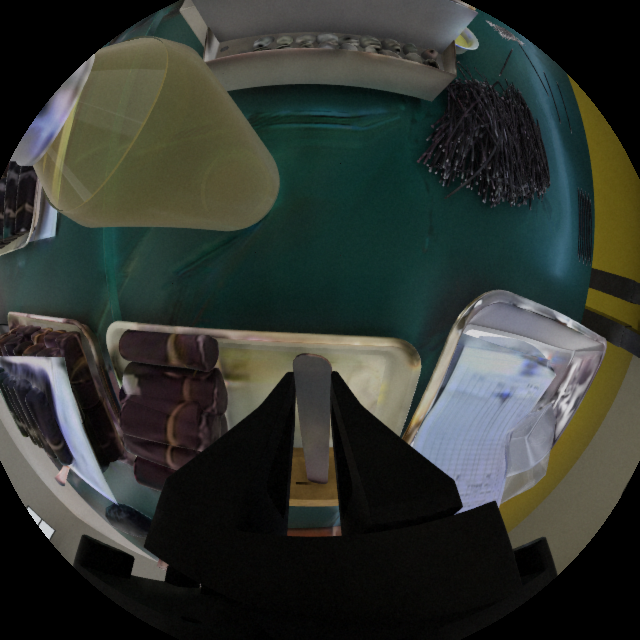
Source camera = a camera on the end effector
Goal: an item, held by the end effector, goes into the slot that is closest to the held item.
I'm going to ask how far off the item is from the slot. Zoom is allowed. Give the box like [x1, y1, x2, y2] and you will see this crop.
[260, 440, 360, 540]
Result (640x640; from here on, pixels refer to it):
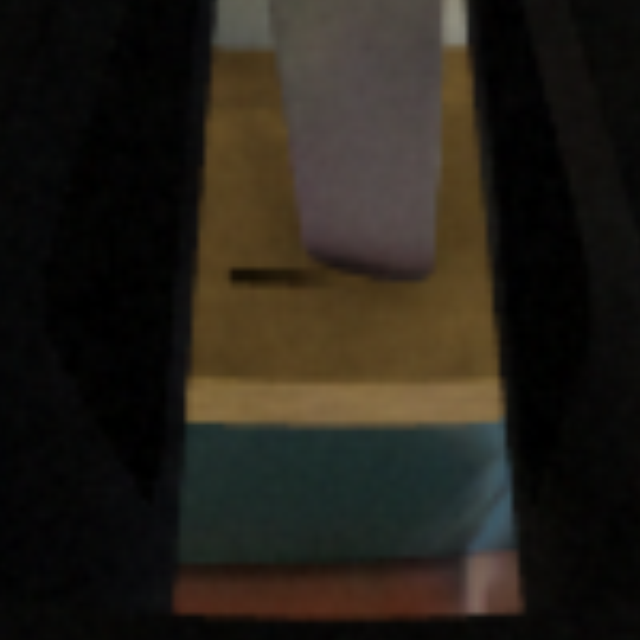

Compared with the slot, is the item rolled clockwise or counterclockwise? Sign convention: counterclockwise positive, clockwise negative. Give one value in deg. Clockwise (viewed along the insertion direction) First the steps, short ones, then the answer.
Across its leading end, its midline runs from [327, 266] to [412, 281]
Matched to the slot, that would run from [326, 274] to [412, 273]
So it's rolled about 12° clockwise
Answer: -12

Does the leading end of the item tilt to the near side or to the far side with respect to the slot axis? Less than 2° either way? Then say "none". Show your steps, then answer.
If it were straight, the item would be seen about 17° from end-on
It's seen about 20° from end-on
Its tail end leans 20 - 17 = 3° to the far side, so its leading end points to the near side
Answer: Near side
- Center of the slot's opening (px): [297, 277]
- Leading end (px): [369, 274]
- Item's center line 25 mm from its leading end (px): [366, 209]
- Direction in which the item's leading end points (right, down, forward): [0.01, 0.86, 0.52]

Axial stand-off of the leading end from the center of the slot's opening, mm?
Hard to tell from this far: probably 0 to 8 mm. A closer look would settle it.
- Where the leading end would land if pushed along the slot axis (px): [369, 276]
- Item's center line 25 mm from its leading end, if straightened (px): [367, 220]
